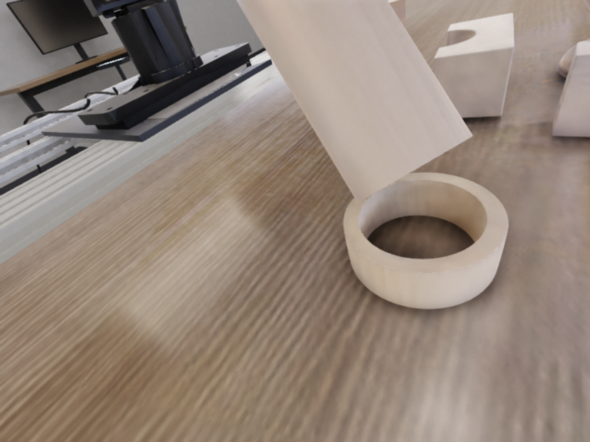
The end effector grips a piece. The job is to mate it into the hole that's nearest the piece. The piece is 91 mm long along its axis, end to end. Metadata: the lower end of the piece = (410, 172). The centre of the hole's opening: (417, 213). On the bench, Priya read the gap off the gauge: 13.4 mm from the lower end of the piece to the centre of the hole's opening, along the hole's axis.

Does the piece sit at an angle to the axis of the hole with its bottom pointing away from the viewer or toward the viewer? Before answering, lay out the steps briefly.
If it were straight, the piece would be seen about 57° from end-on
It's seen about 90° from end-on
Its upper end leans 90 - 57 = 33° away from the viewer, so its bottom points toward the viewer
Answer: toward

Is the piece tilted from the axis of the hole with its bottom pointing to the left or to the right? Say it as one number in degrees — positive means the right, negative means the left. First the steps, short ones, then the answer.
Bottom at (410, 172)
30 mm back along its center line: (350, 73)
If it were straight, that would be at (409, 38)
The difference has a component of 68.1 px to the left
At about 4.69 px/mm, that's 68.1 / 4.69 = 14.5 mm
Its upper end leans asin(14.5 / 30) = 29° that way, so its bottom points to the right
Answer: +29
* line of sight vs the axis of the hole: 49°
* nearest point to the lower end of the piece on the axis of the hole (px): (418, 173)
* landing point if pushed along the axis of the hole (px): (411, 212)
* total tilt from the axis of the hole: 43°
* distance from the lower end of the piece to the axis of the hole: 1.9 mm
